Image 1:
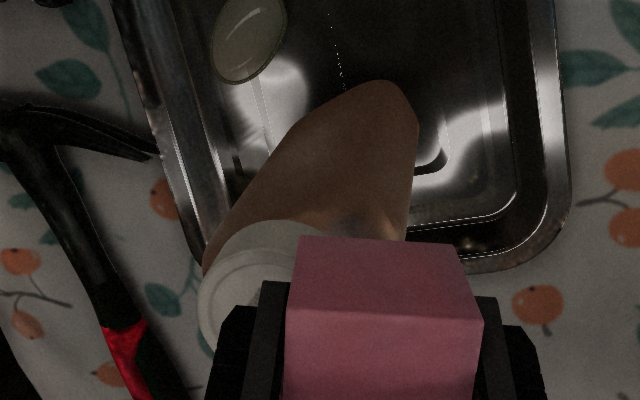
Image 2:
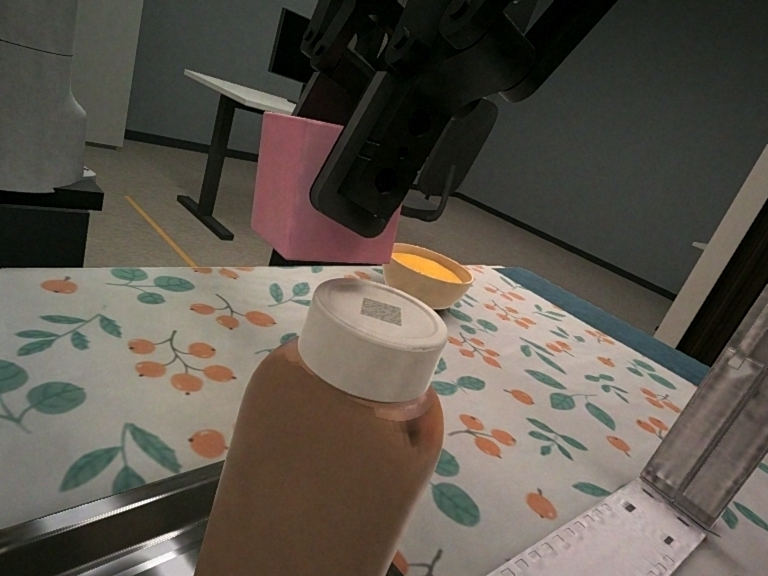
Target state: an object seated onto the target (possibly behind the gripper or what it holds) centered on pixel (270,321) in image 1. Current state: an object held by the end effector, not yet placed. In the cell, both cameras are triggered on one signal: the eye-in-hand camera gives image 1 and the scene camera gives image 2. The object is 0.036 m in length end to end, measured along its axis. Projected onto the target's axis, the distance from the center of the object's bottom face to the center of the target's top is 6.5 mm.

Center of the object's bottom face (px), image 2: [317, 245]
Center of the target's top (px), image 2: [383, 307]
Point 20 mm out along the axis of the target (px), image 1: [249, 368]
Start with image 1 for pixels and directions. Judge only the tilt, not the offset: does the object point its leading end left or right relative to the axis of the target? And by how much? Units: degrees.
6 degrees left
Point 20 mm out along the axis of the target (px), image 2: [406, 244]
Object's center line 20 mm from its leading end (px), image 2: [327, 181]
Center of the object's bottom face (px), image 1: [371, 303]
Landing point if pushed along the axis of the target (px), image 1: [374, 289]
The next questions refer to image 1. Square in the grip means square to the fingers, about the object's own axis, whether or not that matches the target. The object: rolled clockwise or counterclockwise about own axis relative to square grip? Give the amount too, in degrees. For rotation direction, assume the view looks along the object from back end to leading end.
1 degree counterclockwise
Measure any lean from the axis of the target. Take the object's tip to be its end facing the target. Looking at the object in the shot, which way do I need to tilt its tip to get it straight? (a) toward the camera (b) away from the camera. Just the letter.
a
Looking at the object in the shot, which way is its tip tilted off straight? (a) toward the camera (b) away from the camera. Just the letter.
b
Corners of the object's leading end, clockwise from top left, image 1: [299, 233], [454, 242], [439, 368], [294, 360]
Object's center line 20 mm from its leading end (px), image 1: [375, 348]
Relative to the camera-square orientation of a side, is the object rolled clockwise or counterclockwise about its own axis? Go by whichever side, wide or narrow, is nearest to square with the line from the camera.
Clockwise
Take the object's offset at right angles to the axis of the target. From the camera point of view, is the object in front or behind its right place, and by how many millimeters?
In front, 18.4 mm
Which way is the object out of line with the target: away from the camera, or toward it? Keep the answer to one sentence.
It is out of line toward the camera.
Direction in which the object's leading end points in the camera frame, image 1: [0.04, -0.32, 0.95]
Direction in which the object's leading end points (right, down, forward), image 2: [-0.19, 0.94, 0.28]
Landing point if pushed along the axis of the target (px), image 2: [311, 264]
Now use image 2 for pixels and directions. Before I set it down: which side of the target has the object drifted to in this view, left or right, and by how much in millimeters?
Left, 24.6 millimeters
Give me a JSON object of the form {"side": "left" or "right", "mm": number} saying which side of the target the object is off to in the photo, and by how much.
{"side": "left", "mm": 24.6}
